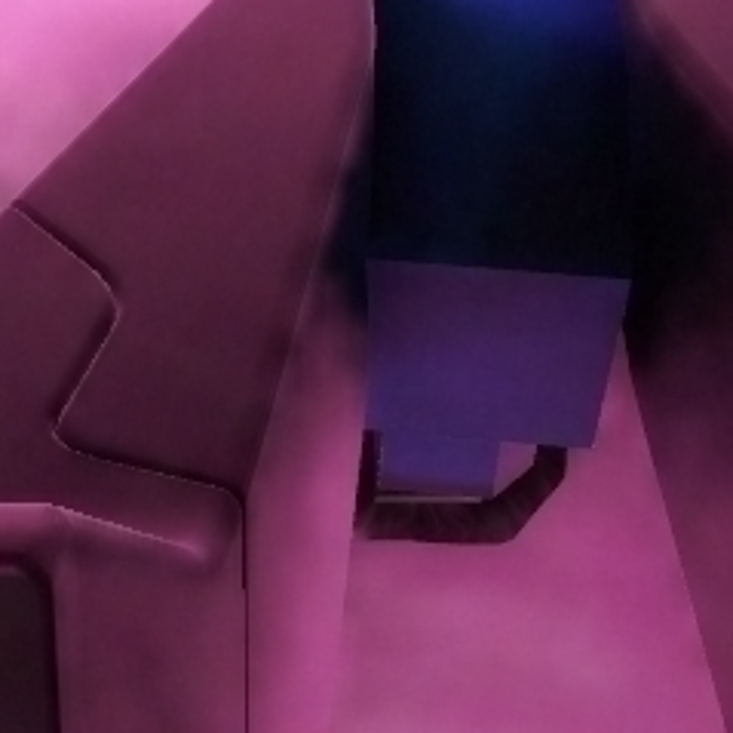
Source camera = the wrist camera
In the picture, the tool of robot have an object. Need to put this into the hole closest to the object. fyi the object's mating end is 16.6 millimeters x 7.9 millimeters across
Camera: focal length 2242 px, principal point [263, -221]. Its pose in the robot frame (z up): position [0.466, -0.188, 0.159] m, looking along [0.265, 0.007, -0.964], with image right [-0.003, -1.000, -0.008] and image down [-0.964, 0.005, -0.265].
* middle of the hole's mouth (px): [450, 348]
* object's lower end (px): [461, 348]
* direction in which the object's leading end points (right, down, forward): [0.01, 0.67, 0.74]
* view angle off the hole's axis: 4.3°
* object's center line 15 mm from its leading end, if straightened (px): [485, 342]
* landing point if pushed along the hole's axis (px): [437, 354]
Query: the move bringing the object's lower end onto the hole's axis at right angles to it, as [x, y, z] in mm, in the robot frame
[0.4, -0.8, 0.0]
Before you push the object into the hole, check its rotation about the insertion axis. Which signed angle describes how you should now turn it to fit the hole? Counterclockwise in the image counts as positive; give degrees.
+5.4°
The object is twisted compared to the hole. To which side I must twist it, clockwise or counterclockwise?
Counterclockwise
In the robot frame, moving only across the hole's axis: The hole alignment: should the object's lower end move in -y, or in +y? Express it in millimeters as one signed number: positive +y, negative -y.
-1
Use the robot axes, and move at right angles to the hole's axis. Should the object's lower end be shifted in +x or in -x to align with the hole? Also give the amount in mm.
0 mm
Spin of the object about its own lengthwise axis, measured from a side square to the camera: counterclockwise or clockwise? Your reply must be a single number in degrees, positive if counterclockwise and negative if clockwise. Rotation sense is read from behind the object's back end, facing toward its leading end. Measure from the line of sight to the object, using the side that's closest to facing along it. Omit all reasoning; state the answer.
4.0
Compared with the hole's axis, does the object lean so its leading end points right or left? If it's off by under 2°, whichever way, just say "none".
none
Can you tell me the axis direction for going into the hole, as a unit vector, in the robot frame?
[0.00, 0.00, -1.00]
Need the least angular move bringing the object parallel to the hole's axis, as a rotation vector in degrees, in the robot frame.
[0, -27, 0]
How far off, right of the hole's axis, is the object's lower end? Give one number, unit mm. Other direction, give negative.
-1
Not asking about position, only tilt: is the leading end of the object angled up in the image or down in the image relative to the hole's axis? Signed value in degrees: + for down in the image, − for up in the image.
27.0
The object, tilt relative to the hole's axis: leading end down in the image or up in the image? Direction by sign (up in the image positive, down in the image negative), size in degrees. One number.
-27.0
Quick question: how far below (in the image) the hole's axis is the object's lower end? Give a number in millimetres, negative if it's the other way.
0
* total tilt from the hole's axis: 27.0°
